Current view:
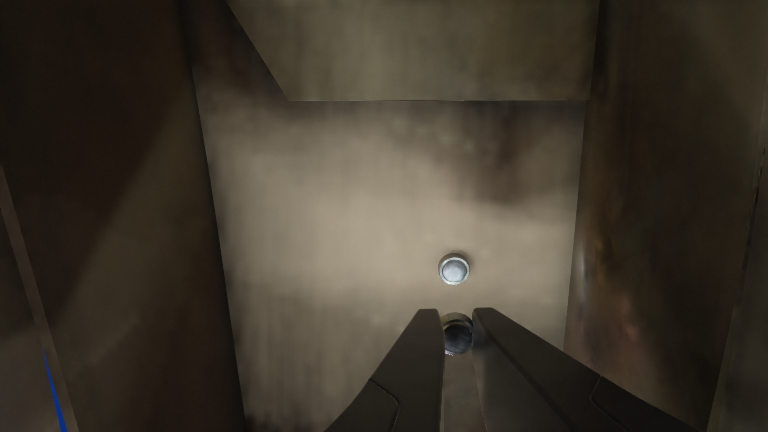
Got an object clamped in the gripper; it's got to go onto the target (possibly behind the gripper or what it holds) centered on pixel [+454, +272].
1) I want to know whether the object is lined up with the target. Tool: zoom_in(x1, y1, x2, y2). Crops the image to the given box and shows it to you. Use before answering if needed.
zoom_in(370, 190, 550, 370)
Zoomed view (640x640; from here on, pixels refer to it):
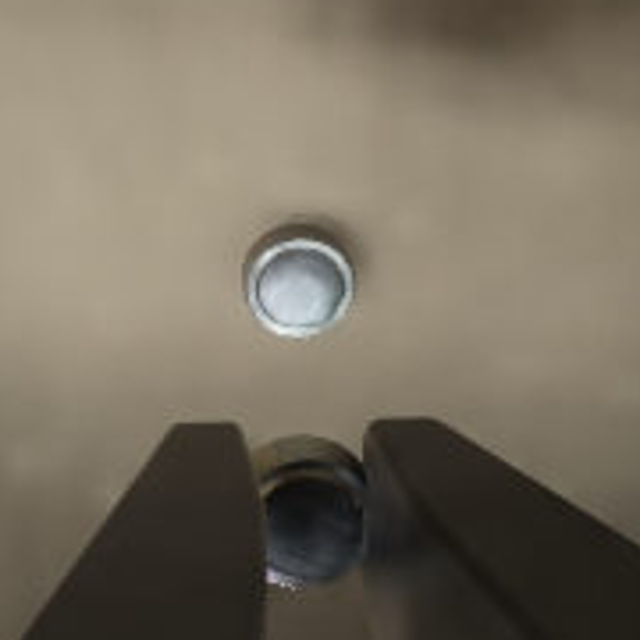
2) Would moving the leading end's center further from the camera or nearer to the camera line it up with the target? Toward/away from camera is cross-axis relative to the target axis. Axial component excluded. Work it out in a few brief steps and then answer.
Leading end at (299, 499), target at (301, 291)
Gap along the axis ≈ 34.2 mm
Pushed straight on, it lands at (255, 261)
Its miss has a component of 38.4 px nearer to the camera
Scale that way ≈ 11.77 px/mm
Offset = 38.4 / 11.77 = 3.3 mm
Answer: Further
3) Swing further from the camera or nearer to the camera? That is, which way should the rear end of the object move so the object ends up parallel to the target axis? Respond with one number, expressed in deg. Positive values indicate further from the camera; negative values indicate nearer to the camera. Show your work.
If it were straight, the object would be seen about 32° from end-on
It's seen about 29° from end-on
Its rear end leans 32 - 29 = 3° nearer to the camera, so its leading end points further from the camera
Answer: +3
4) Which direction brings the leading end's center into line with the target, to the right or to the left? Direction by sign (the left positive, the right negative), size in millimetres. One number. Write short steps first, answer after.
Leading end at (299, 499), target at (301, 291)
Gap along the axis ≈ 34.2 mm
Pushed straight on, it lands at (255, 261)
Its miss has a component of 38.6 px to the left
Scale that way ≈ 12.98 px/mm
Offset = 38.6 / 12.98 = 3.0 mm
Answer: -3.0
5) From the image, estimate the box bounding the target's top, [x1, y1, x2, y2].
[246, 241, 356, 341]
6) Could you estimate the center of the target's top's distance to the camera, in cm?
14.3 cm
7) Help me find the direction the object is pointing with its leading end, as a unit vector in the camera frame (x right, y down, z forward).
[0.01, -0.26, 0.97]
